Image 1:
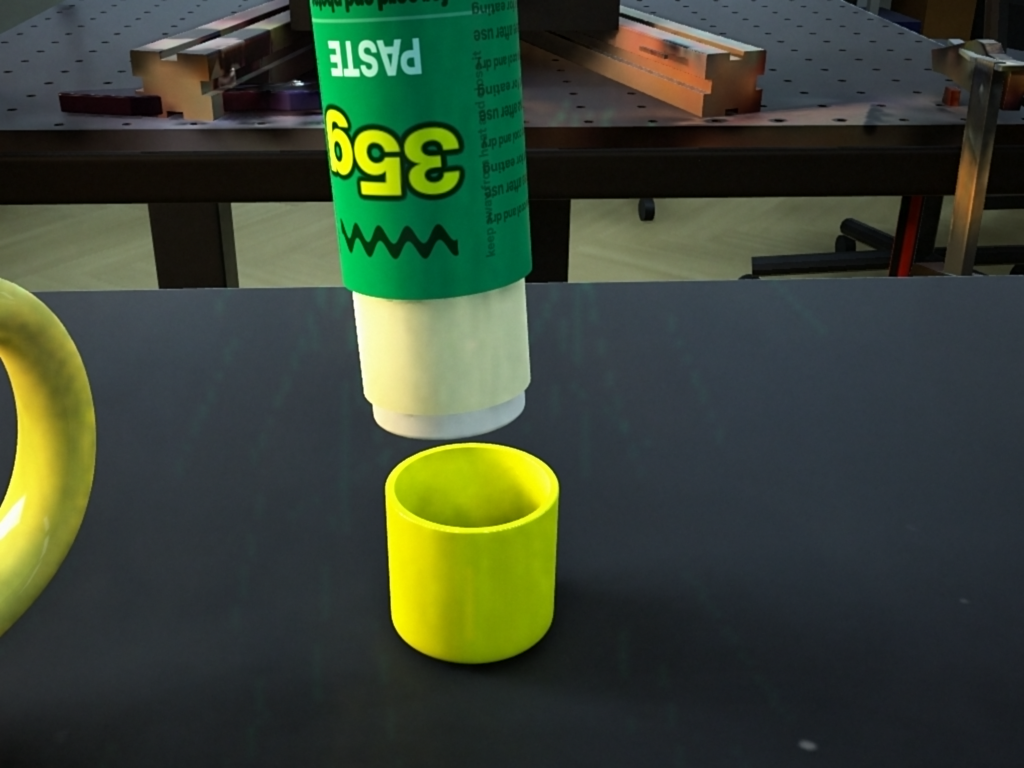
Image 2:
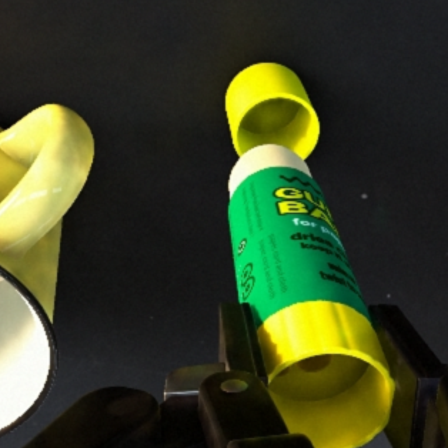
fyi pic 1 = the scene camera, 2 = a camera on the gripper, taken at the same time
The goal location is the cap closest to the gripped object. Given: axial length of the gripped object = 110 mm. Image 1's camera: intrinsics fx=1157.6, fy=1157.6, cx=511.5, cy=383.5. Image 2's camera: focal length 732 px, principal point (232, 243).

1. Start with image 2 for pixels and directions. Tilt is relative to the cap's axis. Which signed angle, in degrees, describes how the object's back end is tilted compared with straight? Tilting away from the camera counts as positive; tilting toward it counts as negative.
-7°
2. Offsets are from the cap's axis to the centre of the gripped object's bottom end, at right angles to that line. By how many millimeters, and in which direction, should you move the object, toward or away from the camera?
5 mm toward the camera
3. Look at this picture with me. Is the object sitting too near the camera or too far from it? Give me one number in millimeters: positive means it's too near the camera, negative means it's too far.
-5 mm
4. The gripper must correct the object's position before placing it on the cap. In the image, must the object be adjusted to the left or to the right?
To the right
